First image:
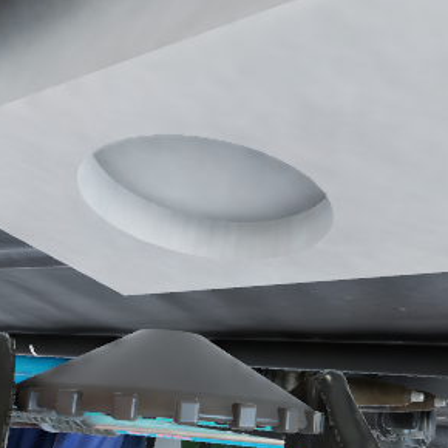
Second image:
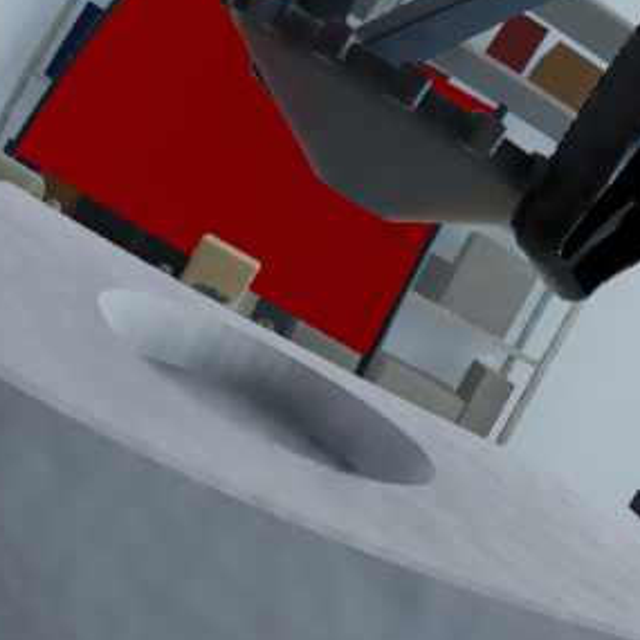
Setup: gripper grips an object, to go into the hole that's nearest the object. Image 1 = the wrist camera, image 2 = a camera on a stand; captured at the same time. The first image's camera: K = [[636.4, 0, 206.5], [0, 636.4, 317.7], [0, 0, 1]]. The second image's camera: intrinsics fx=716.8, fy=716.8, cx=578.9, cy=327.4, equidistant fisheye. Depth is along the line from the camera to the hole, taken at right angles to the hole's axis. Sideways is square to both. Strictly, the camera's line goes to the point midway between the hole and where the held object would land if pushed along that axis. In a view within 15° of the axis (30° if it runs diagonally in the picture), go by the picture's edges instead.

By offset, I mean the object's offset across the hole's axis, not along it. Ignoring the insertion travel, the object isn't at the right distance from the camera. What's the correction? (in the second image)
Bring it closer to the camera.
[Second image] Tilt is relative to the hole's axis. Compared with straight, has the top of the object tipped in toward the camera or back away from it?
It has tipped 8.9 degrees in toward the camera.
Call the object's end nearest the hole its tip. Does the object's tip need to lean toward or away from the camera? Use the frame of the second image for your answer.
It needs to lean toward the camera.
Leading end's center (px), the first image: x=170, y=334
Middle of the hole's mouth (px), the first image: x=204, y=208
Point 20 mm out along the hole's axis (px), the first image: x=185, y=310
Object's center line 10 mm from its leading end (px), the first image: x=165, y=391
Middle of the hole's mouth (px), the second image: x=270, y=381
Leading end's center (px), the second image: x=355, y=198
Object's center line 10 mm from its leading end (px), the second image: x=398, y=128
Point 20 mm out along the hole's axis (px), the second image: x=347, y=238
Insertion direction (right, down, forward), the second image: [-0.49, 0.87, -0.06]
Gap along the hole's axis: 25 mm
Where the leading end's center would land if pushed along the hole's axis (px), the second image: x=259, y=373
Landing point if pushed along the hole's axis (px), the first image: x=193, y=206
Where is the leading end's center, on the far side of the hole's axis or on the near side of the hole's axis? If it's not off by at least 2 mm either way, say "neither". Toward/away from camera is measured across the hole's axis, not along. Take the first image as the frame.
neither
